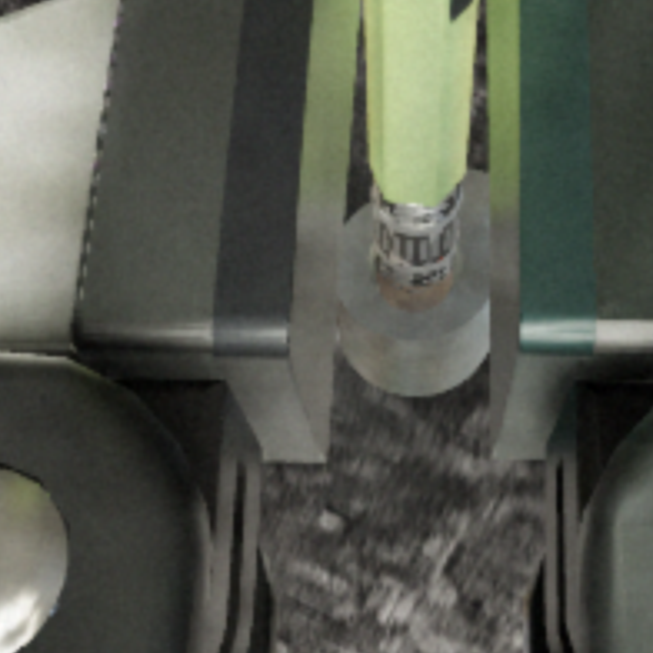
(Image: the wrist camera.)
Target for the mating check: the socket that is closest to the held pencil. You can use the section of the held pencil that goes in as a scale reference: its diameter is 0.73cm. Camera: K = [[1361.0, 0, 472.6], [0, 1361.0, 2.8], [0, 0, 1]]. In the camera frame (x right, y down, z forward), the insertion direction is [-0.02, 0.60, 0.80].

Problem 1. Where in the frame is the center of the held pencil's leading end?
(414, 280)
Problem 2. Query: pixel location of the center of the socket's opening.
(414, 262)
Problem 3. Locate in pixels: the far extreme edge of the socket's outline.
(413, 220)
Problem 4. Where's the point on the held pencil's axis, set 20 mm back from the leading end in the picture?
(417, 163)
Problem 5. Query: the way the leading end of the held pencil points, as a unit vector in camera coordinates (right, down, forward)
[-0.04, 0.62, 0.78]
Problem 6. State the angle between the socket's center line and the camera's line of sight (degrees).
26
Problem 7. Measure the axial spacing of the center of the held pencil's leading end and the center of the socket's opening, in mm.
15.5
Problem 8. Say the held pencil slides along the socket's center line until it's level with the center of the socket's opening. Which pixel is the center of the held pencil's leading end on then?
(416, 349)
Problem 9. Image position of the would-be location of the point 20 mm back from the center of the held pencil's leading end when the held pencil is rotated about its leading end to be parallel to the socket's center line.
(411, 167)
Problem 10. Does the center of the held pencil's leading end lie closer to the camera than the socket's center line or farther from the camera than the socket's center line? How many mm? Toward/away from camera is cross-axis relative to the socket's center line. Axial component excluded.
9.5 mm closer
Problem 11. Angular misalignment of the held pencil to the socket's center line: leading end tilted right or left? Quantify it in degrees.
1° left
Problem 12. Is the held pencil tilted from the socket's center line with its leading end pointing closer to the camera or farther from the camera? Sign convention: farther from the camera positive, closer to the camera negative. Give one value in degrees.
-1
